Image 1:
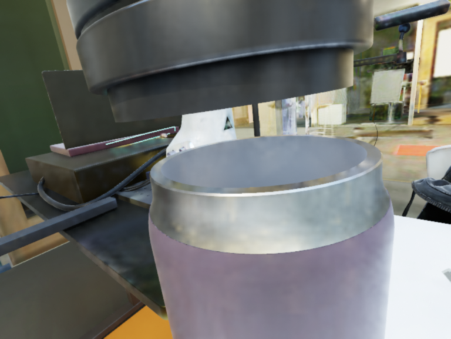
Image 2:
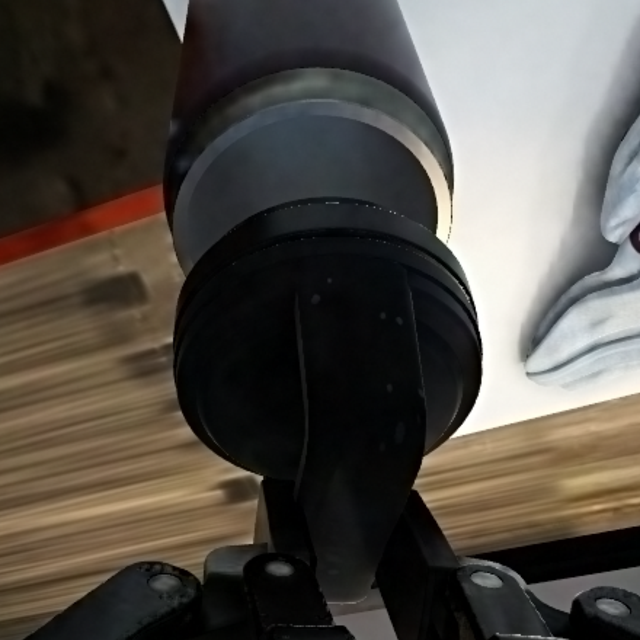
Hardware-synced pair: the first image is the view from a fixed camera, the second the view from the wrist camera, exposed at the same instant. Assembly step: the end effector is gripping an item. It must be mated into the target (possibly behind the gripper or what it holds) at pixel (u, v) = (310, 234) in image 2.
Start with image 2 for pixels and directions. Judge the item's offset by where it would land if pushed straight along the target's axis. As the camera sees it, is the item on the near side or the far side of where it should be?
the far side
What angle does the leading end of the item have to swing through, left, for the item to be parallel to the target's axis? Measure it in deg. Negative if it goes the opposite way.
1
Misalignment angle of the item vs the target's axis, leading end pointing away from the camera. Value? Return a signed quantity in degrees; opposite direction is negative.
-2
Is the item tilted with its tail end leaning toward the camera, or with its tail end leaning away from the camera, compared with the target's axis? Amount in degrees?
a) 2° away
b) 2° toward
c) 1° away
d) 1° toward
a
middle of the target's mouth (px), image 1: (257,153)
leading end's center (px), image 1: (230,102)
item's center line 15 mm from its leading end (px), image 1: (223,51)
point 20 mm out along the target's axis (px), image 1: (252,96)
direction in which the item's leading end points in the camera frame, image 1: [0.15, 0.95, 0.29]
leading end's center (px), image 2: (319,306)
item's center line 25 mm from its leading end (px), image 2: (325,372)
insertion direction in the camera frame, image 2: [0.01, -0.70, 0.71]
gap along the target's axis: 19.0 mm
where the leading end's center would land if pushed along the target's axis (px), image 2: (315,264)
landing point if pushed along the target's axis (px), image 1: (236,159)
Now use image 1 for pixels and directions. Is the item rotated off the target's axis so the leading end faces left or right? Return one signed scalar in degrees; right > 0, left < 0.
2
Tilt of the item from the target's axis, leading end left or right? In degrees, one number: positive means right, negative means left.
2
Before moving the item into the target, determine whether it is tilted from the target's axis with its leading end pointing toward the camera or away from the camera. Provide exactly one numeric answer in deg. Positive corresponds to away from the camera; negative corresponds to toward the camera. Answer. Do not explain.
1
